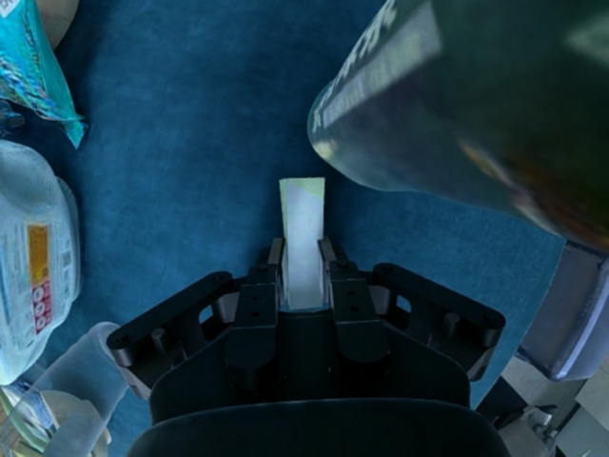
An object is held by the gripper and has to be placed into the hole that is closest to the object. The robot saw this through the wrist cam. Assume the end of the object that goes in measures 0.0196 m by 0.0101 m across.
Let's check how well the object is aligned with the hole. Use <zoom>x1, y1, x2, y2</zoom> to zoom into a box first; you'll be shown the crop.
<zoom>200, 180, 370, 350</zoom>
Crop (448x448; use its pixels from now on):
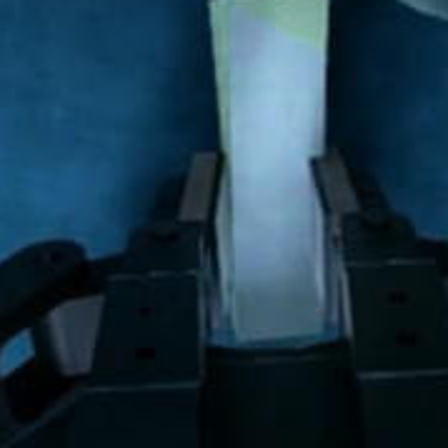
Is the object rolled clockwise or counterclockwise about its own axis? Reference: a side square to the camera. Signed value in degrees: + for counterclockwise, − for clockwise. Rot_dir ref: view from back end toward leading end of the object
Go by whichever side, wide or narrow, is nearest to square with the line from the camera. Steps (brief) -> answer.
Across its leading end, its midline runs from (234, 333) to (318, 326)
Square to the camera, that would run from (234, 330) to (318, 329)
So it's rolled about 8° counterclockwise
So: 8
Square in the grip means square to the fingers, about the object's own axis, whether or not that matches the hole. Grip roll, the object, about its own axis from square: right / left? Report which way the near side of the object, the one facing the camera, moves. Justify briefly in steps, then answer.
Across its leading end, its midline runs from (234, 333) to (318, 326)
Square in the fingers, that would run from (234, 330) to (318, 328)
So it's rolled about 7° right
So: right
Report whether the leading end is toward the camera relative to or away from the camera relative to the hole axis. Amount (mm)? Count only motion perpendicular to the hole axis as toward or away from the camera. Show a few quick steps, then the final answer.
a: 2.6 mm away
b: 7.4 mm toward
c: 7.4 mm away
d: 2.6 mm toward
Leading end at (276, 329), hole at (274, 361)
Gap along the axis ≈ 4.0 mm
Pushed straight in, it lands at (276, 344)
Its miss has a component of 16.1 px away from the camera
Scale that way ≈ 2.18 px/mm
Offset = 16.1 / 2.18 = 7.4 mm
So: c
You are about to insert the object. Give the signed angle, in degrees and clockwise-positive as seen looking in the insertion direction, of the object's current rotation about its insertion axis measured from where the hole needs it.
-5°
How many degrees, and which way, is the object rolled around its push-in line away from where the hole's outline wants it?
5° counterclockwise.
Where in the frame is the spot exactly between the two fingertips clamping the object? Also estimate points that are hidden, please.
(268, 203)
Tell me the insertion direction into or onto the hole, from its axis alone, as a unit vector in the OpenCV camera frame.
[0.00, 0.98, 0.21]
